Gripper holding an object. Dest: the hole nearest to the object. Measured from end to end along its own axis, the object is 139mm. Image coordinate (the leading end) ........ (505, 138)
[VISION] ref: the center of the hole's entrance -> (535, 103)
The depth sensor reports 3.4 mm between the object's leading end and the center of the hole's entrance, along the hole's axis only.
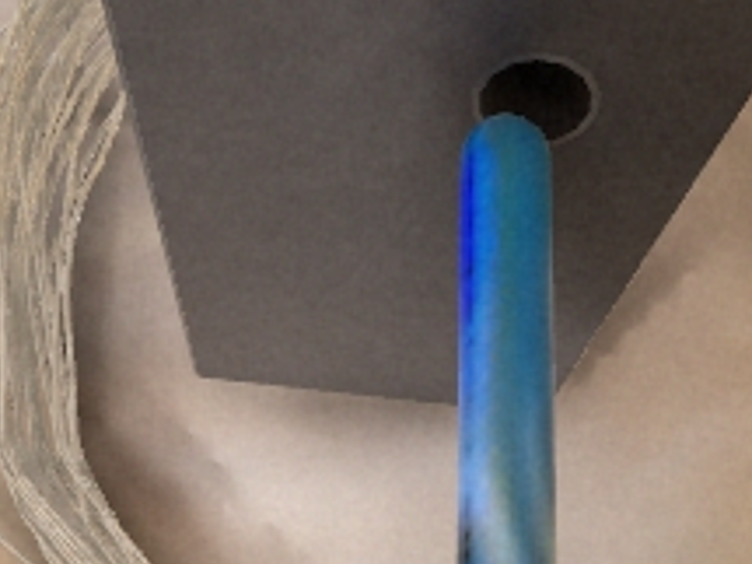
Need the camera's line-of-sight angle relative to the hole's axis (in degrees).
51°

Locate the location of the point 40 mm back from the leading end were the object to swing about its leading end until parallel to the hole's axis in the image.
(500, 528)

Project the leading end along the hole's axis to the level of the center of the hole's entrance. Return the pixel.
(506, 106)

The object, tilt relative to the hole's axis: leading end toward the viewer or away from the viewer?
away

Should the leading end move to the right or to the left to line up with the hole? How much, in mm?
right, 3 mm
